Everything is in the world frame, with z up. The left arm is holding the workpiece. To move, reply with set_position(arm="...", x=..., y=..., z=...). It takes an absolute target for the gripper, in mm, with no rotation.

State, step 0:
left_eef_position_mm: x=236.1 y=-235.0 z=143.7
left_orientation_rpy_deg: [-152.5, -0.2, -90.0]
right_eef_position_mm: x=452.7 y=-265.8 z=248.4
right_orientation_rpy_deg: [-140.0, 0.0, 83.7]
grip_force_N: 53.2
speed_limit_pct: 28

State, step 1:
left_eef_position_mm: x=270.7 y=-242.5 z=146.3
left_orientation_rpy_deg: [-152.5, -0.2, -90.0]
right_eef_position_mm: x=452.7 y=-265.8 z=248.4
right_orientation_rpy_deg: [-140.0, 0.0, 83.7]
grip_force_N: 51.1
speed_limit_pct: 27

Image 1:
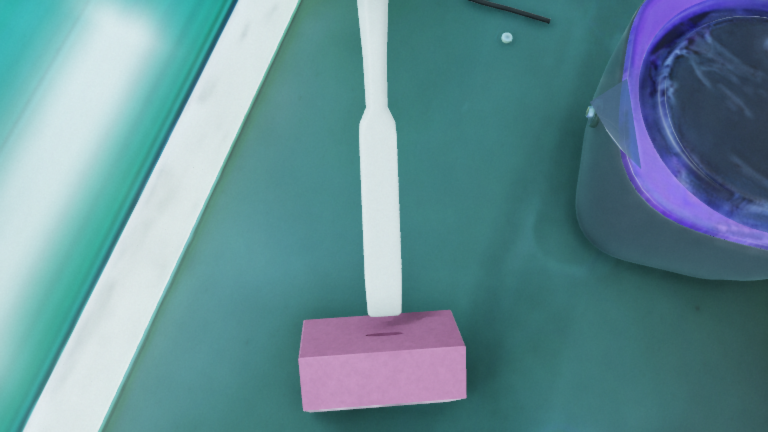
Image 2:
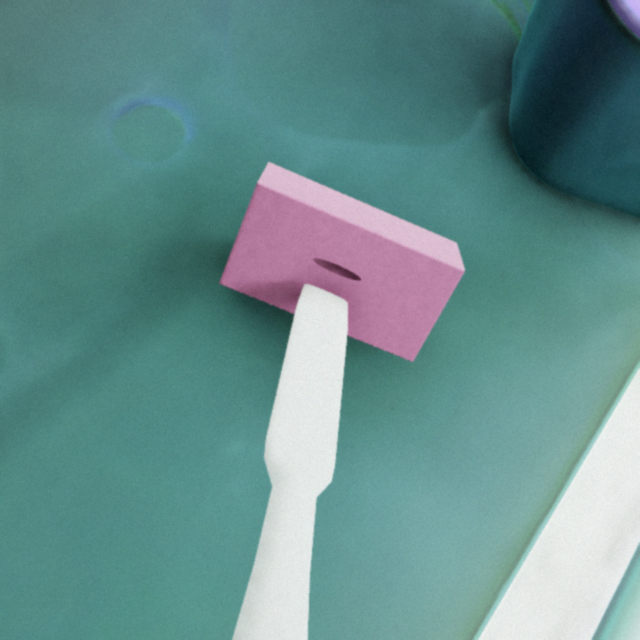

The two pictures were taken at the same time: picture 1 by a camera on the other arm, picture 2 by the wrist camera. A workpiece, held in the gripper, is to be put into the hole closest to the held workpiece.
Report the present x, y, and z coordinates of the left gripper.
x=270.7 y=-242.5 z=146.3

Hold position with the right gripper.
set_position(arm="right", x=452.7, y=-265.8, z=248.4)
